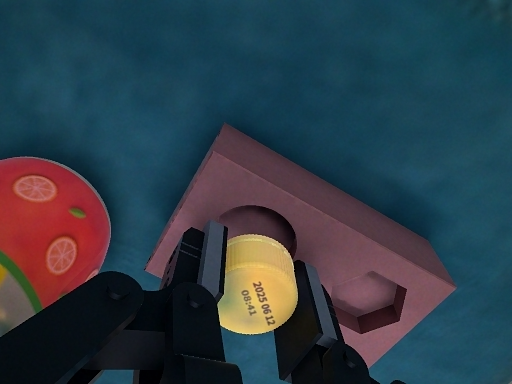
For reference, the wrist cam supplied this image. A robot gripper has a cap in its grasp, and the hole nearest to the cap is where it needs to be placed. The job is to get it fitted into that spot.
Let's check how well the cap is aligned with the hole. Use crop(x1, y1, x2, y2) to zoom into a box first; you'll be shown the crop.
crop(160, 180, 320, 340)
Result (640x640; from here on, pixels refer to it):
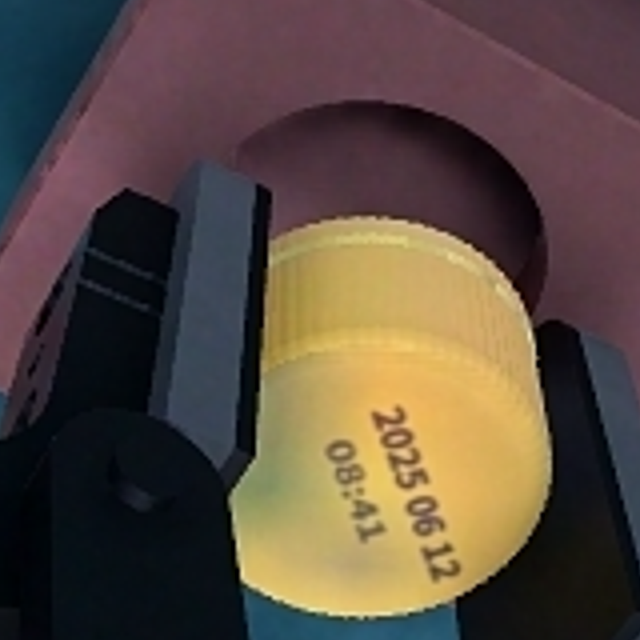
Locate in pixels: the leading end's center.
(362, 359)
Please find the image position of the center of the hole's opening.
(368, 257)
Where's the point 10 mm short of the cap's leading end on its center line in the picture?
(366, 434)
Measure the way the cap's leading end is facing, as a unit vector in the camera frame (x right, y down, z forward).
[-0.04, -0.45, 0.89]
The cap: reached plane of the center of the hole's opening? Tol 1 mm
no
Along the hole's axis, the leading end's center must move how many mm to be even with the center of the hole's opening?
12.9 mm
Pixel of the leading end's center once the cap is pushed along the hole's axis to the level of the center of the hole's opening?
(371, 276)
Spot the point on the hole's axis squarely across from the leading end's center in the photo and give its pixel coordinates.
(359, 339)
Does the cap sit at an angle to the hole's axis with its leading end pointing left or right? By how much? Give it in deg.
5° left
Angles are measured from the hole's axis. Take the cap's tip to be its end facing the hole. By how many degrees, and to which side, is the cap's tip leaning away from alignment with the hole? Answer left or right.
5 degrees, left
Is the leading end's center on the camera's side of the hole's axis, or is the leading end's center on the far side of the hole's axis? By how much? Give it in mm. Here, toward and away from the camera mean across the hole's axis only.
2.2 mm to the far side
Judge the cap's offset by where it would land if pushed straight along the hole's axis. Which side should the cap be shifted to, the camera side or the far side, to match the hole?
The camera side, 2.2 mm.
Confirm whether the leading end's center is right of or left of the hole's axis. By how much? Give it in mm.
0.5 mm right
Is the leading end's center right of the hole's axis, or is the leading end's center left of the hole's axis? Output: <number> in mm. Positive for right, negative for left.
+0.5
